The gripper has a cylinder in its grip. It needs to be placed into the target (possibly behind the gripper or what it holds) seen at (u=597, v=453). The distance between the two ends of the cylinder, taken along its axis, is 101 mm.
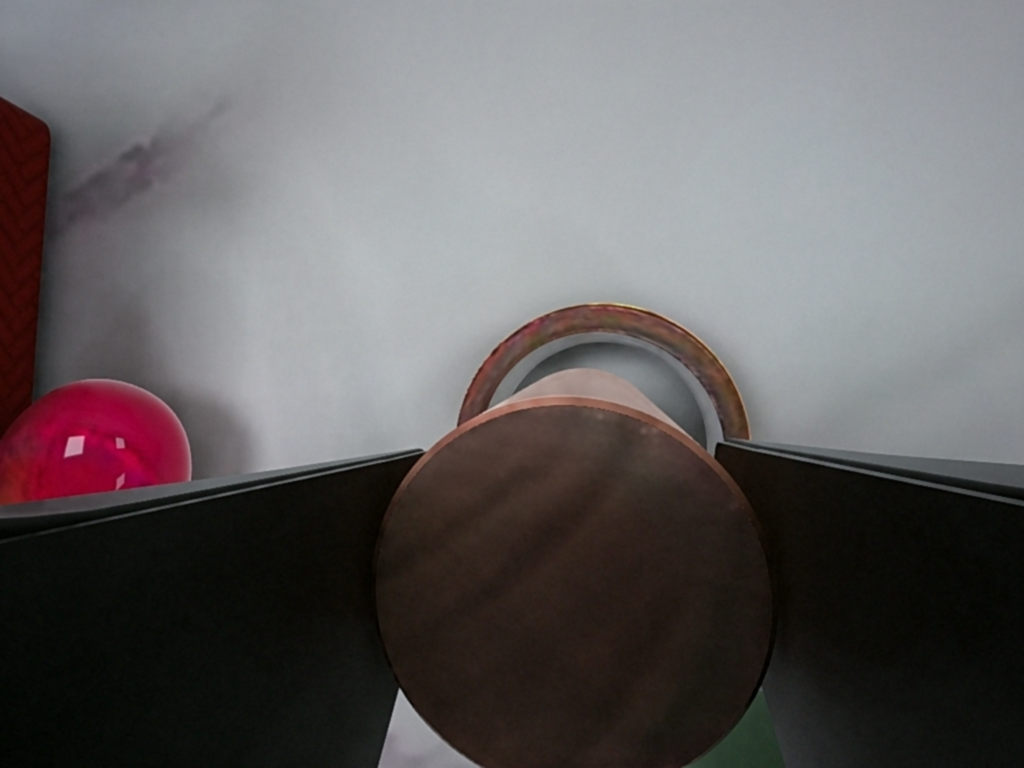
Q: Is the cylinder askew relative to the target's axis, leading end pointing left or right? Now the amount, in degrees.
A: 1 deg left
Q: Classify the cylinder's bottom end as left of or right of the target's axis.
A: Left
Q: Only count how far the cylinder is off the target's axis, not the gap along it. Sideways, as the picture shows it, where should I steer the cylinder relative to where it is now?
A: Further right
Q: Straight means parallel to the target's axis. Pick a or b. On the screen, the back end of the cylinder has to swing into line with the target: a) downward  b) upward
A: b
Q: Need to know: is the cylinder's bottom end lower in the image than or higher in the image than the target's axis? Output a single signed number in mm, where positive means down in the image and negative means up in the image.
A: -4
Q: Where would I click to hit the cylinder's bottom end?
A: (582, 448)
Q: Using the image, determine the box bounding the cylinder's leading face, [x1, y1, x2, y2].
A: [503, 368, 664, 527]
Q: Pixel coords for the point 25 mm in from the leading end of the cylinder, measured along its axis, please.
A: (579, 465)
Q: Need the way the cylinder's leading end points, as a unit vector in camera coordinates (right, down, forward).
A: [0.14, -0.05, 0.99]
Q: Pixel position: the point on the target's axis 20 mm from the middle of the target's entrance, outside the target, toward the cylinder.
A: (596, 459)
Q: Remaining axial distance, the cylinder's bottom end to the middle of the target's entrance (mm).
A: Hard to tell when looking along the axis: probably 24 to 45 mm. A side view would settle it.
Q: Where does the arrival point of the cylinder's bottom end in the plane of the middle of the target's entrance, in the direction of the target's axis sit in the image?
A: (586, 439)
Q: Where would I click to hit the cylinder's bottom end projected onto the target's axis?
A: (596, 464)
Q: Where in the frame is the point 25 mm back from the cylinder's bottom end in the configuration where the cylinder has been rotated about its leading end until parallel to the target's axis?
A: (578, 458)
